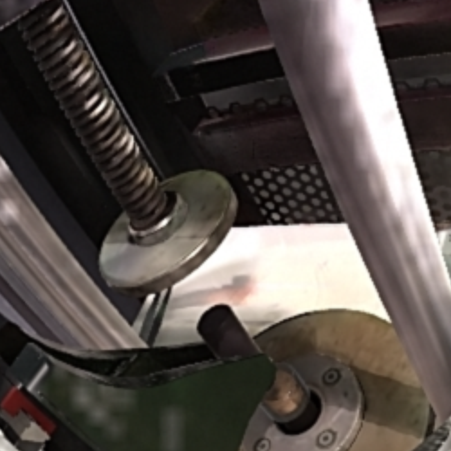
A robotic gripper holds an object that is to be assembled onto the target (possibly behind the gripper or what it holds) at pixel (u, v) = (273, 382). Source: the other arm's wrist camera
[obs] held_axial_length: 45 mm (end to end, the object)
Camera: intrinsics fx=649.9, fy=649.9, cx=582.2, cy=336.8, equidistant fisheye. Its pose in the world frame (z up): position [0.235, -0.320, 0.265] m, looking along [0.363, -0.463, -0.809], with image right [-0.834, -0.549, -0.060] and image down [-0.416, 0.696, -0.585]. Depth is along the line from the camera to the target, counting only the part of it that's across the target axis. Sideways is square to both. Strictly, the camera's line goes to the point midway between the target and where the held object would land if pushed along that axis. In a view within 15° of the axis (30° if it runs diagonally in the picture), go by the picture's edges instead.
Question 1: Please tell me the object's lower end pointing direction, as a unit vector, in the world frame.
[-0.09, 0.03, -0.99]
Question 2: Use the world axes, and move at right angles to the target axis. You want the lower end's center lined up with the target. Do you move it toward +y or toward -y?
-y
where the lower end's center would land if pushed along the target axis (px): (265, 388)
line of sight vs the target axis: 43.2°
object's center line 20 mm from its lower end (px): (240, 355)
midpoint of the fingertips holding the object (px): (244, 343)
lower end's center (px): (260, 382)
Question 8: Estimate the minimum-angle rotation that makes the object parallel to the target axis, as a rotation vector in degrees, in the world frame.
[-2, -5, 0]
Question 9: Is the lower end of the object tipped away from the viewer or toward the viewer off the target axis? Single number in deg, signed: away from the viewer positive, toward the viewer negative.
-5.6
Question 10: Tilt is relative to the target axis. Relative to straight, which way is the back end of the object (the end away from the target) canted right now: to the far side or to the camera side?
Far side
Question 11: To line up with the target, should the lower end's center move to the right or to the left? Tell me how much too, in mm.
5 mm right
